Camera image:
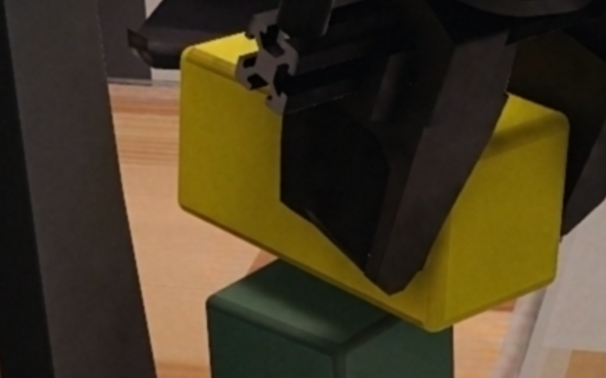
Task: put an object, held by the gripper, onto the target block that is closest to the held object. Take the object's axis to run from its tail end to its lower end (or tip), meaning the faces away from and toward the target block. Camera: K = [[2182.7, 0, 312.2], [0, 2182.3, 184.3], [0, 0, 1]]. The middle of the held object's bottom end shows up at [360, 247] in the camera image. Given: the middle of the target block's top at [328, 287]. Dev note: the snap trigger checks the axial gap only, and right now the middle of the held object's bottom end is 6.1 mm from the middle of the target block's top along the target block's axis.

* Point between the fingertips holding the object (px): [438, 220]
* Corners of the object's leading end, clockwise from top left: [173, 211], [298, 170], [559, 286], [433, 339]
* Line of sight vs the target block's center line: 62°
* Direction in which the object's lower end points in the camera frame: [-0.04, 0.92, 0.39]
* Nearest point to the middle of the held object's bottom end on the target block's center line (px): [327, 254]
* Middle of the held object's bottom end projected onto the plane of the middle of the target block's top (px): [361, 280]
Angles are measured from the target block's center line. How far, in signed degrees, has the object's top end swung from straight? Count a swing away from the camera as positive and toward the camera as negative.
+2°
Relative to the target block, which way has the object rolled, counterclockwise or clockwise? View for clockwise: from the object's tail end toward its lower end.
Clockwise
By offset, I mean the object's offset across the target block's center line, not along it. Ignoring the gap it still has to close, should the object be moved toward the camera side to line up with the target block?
Yes
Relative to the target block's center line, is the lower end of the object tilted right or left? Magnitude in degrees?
Left, 5°
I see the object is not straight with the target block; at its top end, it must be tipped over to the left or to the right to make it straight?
It must be tipped to the left.
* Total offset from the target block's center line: 0.6 cm
